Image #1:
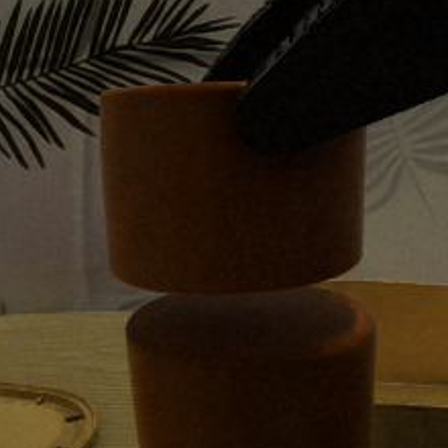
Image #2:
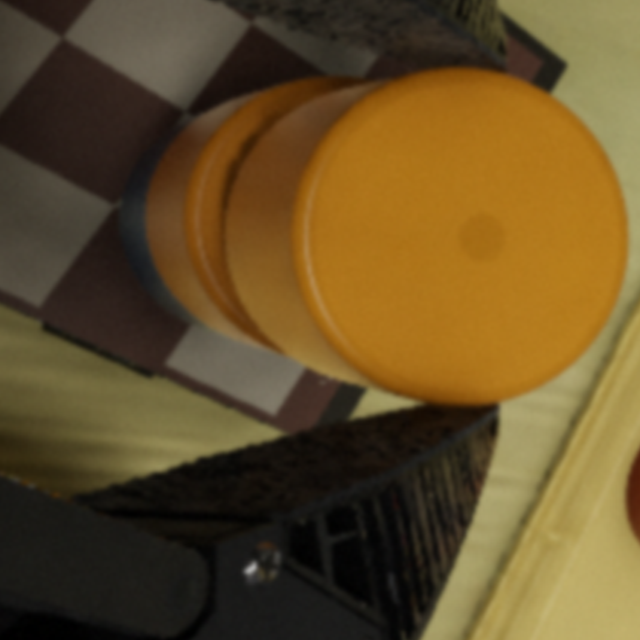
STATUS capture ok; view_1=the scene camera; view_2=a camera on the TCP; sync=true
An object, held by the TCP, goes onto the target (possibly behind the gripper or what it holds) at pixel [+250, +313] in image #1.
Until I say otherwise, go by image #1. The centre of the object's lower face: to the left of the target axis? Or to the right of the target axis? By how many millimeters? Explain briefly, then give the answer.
Leading end at (235, 260), target at (250, 313)
Gap along the axis ≈ 11.0 mm
Pushed straight on, it lands at (236, 310)
Its miss has a component of 14.5 px to the left
Scale that way ≈ 4.62 px/mm
Offset = 14.5 / 4.62 = 3.1 mm
Answer: 3.1 mm left
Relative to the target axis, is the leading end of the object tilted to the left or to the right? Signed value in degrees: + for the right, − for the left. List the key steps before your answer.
Leading end at (235, 260)
30 mm back along its center line: (233, 117)
If it were straight, that would be at (237, 116)
The difference has a component of 3.7 px to the left
At about 4.91 px/mm, that's 3.7 / 4.91 = 0.8 mm
Its rear end leans asin(0.8 / 30) = 2° that way, so its leading end points to the right
Answer: +2
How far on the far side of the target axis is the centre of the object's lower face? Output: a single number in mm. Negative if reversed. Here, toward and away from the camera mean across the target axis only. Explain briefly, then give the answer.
Image #1: leading end at (235, 260), target at (250, 313)
Image #2: leading end at (392, 236), target at (357, 221)
Let g be the gap along the axis, d the offset away from image #1's camera, and s the offset to the right in image #1
s ≈ -3.1 mm
In image #1 it looks 11.0 mm out along the axis: 0.95 g + 0.3 d = 11.0
In image #2 it looks 2.6 mm across the axis (down is positive): 0.97 d - 0.24 s = 2.6
Solving: g = 11.0 mm, d = 1.9 mm
Answer: +1.9
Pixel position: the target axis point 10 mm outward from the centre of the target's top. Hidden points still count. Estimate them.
(250, 267)
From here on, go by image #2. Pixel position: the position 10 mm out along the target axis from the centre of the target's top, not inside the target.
(375, 221)
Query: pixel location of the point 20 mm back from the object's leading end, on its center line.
(438, 237)
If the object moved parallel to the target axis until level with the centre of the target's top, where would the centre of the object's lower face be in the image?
(371, 235)
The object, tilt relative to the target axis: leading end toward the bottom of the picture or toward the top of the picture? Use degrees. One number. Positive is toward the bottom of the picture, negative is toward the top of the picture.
0
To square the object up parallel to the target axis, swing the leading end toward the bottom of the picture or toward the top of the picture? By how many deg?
0°
